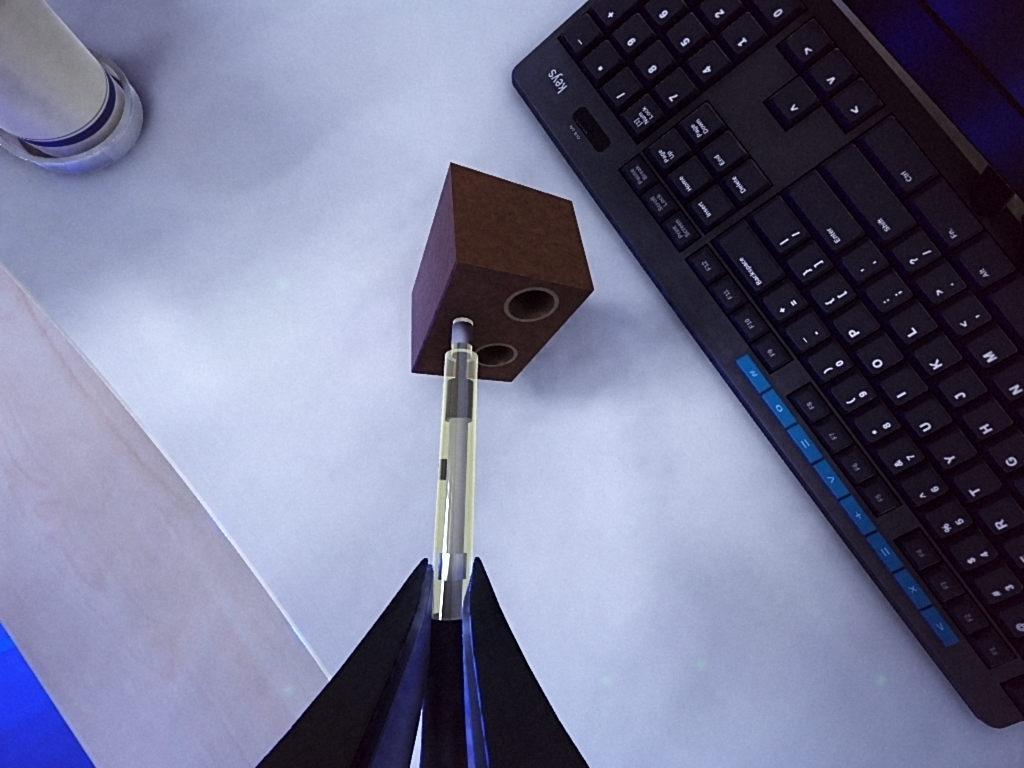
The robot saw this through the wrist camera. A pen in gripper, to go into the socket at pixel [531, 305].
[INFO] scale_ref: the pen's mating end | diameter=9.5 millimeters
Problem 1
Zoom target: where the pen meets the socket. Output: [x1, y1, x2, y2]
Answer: [310, 200, 640, 530]
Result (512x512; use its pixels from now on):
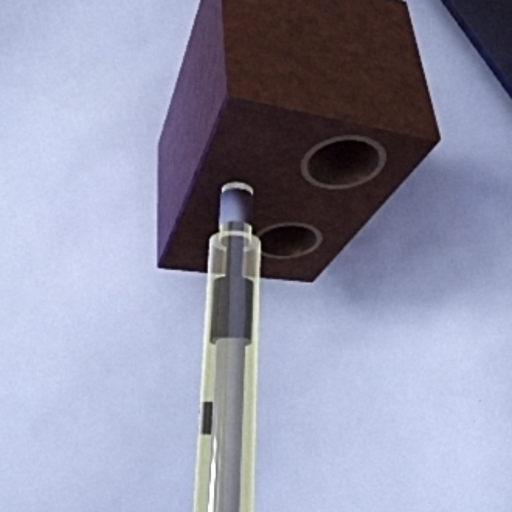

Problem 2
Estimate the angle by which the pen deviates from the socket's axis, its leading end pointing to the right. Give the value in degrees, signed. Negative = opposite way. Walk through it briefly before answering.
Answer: Leading end at (237, 190)
50 mm back along its center line: (226, 451)
If it were straight, that would be at (253, 446)
The difference has a component of 30.9 px to the left
At about 6.09 px/mm, that's 30.9 / 6.09 = 5.1 mm
Its rear end leans asin(5.1 / 50) = 6° that way, so its leading end points to the right
Final answer: 6

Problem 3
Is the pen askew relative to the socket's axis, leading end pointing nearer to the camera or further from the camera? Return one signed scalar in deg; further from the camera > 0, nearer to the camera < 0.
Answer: -4

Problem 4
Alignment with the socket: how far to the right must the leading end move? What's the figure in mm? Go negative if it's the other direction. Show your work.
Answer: Leading end at (237, 190), socket at (343, 163)
Gap along the axis ≈ 2.0 mm
Pushed straight in, it lands at (236, 181)
Its miss has a component of 108.0 px to the left
Scale that way ≈ 5.06 px/mm
Offset = 108.0 / 5.06 = 21.3 mm
Final answer: 21.3

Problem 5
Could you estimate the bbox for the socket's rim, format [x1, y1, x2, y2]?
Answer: [307, 139, 379, 185]

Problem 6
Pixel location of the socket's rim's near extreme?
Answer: (344, 140)
